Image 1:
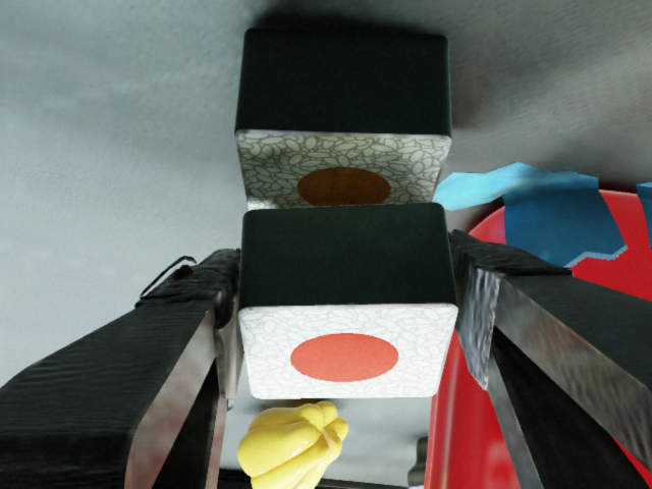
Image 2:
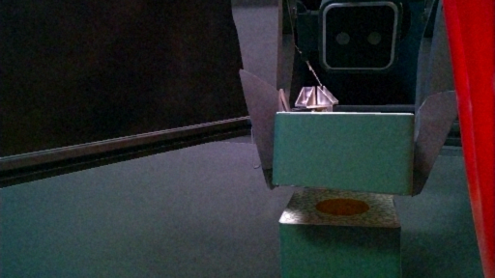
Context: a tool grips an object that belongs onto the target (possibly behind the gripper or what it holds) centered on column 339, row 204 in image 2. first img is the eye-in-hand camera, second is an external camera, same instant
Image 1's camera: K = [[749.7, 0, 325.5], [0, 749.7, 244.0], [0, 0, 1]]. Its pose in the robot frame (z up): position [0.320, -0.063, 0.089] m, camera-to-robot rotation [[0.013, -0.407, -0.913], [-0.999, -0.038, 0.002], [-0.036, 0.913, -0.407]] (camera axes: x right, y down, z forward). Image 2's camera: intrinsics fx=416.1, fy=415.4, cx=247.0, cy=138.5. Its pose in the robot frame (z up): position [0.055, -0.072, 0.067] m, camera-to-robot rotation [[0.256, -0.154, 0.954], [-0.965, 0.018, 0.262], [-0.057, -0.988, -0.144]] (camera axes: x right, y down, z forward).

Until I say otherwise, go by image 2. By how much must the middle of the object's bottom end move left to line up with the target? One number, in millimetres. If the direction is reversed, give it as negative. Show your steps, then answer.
Leading end at (340, 185), target at (339, 204)
Gap along the axis ≈ 9.9 mm
Pushed straight on, it lands at (340, 216)
Its miss has a component of 0.6 px right
Scale that way ≈ 3.11 px/mm
Offset = 0.6 / 3.11 = 0.2 mm
So: +0.2

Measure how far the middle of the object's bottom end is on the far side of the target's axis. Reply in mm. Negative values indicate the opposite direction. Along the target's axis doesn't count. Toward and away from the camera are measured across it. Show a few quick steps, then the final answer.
Image 2: leading end at (340, 185), target at (339, 204)
Image 1: leading end at (340, 261), target at (339, 187)
Let g be the gap along the axis, d the offset away from image 2's camera, and s the offset to the right in image 2
s ≈ 0.2 mm
In image 2 it looks 5.7 mm out along the axis: 0.95 g + 0.3 d = 5.7
In image 1 it looks 14.6 mm out along the axis: 0.88 g - 0.48 d - 0.02 s = 14.6
Solving: g = 9.9 mm, d = -12.3 mm
So: -12.3

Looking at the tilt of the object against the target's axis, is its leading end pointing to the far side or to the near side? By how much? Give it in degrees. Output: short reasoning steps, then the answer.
If it were straight, the object would be seen about 75° from end-on
It's seen about 86° from end-on
Its tail end leans 86 - 75 = 11° to the far side, so its leading end points to the near side
So: near side, 11 degrees

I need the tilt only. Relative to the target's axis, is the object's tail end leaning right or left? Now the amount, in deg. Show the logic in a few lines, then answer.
Leading end at (340, 185)
20 mm back along its center line: (343, 122)
If it were straight, that would be at (338, 122)
The difference has a component of 5.3 px right
At about 3.33 px/mm, that's 5.3 / 3.33 = 1.6 mm
Its tail end leans asin(1.6 / 20) = 5° that way, so its leading end points left
So: right, 5 degrees

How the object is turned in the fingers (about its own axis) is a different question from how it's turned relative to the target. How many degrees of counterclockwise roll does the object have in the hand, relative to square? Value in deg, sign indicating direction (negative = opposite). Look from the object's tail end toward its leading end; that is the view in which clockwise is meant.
0

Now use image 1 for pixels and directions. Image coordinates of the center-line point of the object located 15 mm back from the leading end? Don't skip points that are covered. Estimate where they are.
(344, 328)

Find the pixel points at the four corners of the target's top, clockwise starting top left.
(231, 129), (455, 137), (425, 232), (249, 225)

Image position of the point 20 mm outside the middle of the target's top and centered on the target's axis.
(336, 286)

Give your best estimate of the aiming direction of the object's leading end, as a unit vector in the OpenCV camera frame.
[-0.04, -0.82, 0.57]

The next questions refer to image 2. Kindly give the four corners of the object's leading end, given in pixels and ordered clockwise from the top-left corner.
(270, 185), (289, 178), (397, 186), (413, 197)

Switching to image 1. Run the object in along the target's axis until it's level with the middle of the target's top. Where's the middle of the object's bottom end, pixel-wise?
(342, 216)

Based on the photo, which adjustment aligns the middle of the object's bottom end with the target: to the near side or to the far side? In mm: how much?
near side, 12.5 mm

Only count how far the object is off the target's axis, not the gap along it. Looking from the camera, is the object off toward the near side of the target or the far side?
Far side
